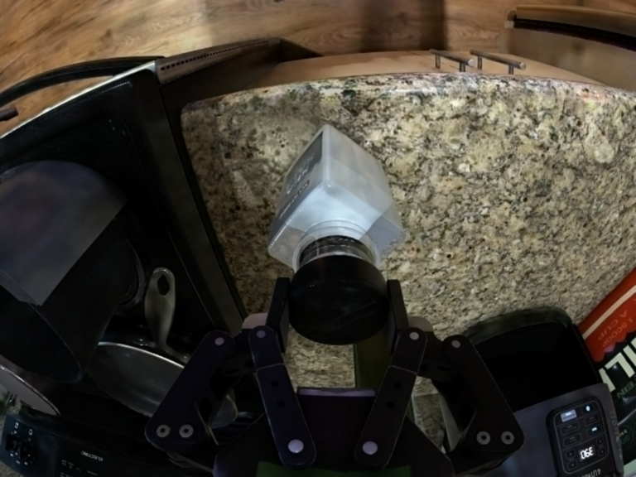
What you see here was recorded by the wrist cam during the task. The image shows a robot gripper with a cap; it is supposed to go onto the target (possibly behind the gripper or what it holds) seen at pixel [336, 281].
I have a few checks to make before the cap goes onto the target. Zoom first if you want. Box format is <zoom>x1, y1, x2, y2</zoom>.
<zoom>250, 190, 420, 360</zoom>
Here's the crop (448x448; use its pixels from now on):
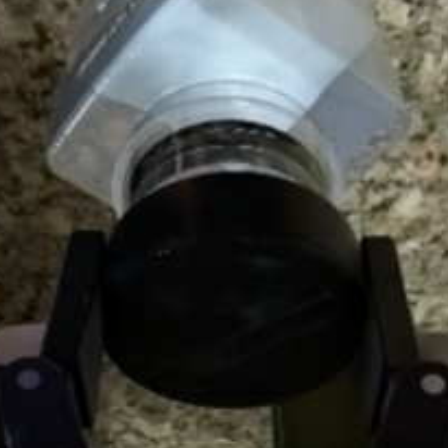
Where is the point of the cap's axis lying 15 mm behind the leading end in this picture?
[233, 319]
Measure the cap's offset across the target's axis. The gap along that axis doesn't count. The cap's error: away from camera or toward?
Toward the camera.
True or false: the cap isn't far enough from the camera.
True
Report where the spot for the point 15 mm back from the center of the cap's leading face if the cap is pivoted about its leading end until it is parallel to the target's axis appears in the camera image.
[234, 318]
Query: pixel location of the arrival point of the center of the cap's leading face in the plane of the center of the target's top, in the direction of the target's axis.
[231, 231]
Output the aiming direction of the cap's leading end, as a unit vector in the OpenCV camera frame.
[0.04, -0.60, 0.80]
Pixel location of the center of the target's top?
[228, 241]
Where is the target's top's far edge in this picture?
[230, 312]
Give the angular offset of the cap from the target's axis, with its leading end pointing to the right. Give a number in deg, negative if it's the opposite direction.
1
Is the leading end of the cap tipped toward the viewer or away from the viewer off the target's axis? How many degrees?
Toward, 1°
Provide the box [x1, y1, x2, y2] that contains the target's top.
[121, 156, 336, 312]
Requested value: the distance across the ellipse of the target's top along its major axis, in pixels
215 px
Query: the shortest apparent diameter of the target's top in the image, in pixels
154 px
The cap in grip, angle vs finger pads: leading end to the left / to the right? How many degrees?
Left, 1°
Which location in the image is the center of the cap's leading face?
[232, 266]
